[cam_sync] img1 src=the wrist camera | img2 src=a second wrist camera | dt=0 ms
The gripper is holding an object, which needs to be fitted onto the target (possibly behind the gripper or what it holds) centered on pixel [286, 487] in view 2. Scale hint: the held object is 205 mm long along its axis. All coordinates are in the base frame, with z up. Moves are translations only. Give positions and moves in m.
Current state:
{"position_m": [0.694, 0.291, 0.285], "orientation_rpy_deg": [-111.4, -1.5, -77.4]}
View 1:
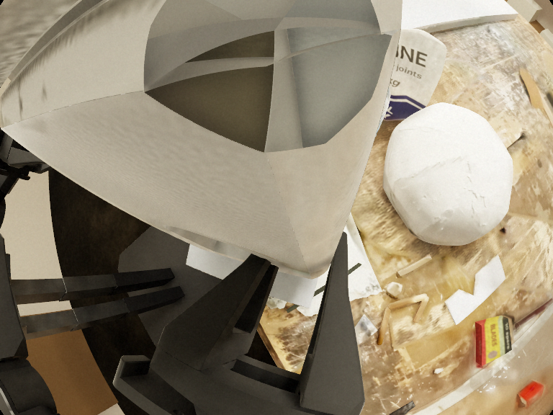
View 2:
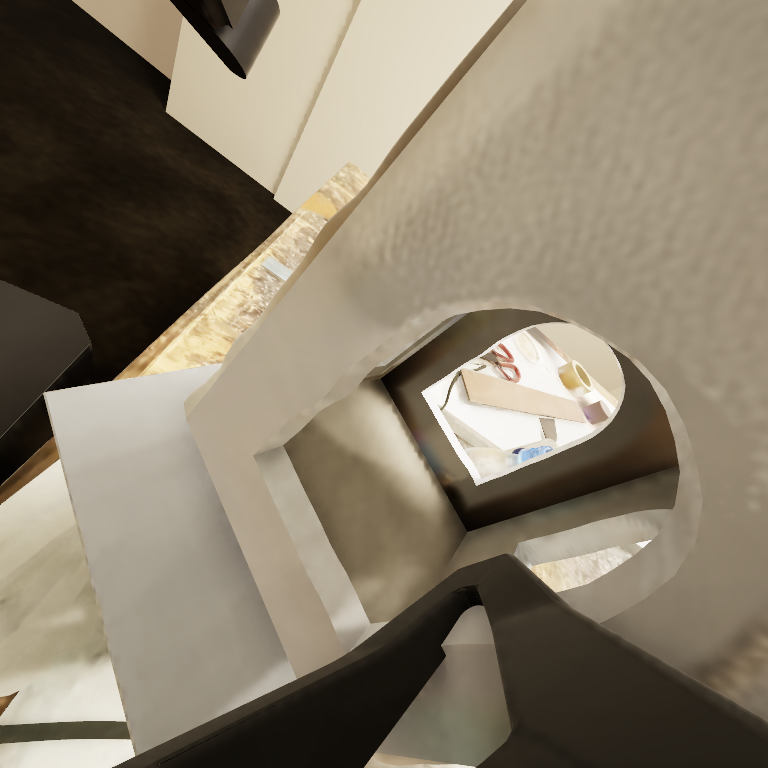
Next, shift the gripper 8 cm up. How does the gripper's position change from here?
[0.000, 0.000, 0.080]
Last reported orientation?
[-111.4, -1.5, -77.4]
